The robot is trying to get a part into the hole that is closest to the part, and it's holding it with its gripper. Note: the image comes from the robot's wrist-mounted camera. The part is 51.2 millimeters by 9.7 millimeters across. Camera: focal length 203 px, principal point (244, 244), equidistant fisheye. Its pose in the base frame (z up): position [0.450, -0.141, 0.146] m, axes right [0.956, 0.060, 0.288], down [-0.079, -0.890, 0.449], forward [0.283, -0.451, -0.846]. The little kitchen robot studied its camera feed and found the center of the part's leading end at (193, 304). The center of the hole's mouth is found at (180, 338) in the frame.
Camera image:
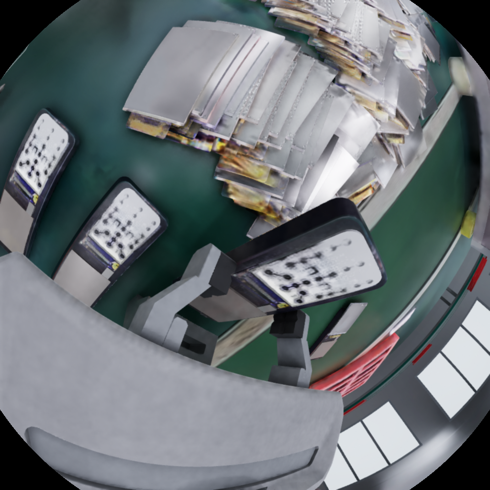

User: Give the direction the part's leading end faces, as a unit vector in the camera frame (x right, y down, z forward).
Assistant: [-0.69, 0.35, 0.63]

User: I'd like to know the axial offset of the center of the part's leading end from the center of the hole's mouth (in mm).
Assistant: 15.3 mm

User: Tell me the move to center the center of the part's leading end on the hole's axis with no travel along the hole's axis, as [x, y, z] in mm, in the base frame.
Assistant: [-5.9, -14.7, 22.6]

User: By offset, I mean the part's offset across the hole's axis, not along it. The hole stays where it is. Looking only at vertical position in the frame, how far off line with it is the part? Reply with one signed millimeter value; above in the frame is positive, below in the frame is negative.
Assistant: +26.7 mm

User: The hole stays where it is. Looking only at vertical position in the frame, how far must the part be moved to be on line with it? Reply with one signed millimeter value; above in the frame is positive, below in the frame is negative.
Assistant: -26.7 mm

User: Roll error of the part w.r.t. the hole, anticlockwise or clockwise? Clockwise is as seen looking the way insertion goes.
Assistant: Clockwise

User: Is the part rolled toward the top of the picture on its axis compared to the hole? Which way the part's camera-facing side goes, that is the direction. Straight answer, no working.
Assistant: Yes

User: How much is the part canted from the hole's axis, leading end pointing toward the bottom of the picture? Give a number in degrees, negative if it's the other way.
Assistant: 0.0

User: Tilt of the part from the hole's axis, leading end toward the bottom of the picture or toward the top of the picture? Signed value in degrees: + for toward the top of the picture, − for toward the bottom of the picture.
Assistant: 0.0

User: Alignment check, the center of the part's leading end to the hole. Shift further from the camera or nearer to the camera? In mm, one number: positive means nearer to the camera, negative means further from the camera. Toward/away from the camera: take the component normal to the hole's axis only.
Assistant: 7.2

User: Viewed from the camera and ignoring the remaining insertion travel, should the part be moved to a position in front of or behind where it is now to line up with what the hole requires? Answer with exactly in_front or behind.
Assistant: in_front

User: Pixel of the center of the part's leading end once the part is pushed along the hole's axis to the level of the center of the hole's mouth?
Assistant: (183, 306)

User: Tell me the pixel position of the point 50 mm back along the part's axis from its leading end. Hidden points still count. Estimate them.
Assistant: (236, 292)

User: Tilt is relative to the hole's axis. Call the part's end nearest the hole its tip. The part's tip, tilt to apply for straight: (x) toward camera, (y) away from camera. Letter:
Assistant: x

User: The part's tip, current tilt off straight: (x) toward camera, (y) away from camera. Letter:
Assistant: y
